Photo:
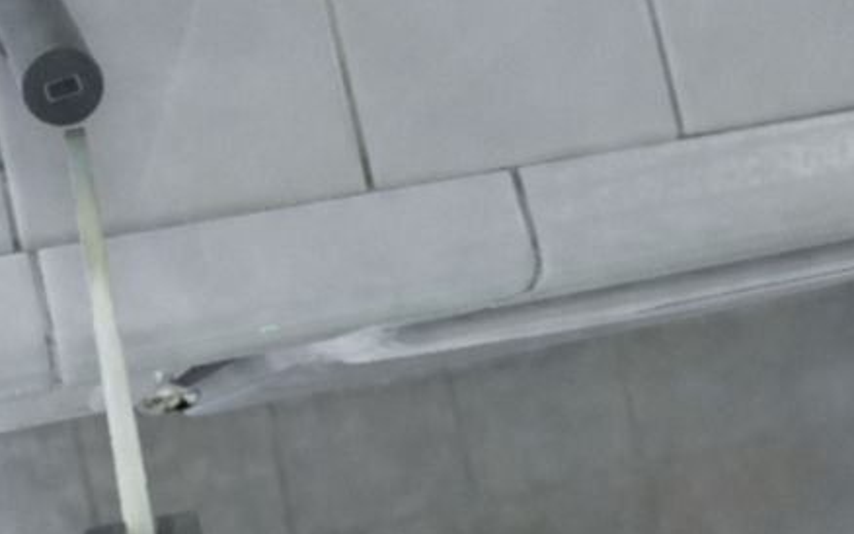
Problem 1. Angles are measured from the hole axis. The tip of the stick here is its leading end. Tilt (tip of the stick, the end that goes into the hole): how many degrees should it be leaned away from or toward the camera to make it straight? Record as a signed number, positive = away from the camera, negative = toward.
6°
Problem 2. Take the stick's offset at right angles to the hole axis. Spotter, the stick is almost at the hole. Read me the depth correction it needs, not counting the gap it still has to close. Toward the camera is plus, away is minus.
+9.1 mm
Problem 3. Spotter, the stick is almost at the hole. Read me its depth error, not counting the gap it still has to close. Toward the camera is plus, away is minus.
-9.1 mm
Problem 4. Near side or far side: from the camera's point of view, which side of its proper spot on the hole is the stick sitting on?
Far side
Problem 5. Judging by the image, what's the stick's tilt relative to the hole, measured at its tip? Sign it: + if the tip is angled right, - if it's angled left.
8°
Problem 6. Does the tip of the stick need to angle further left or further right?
Further left
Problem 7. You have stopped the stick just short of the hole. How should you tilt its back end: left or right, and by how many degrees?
Right, 8°
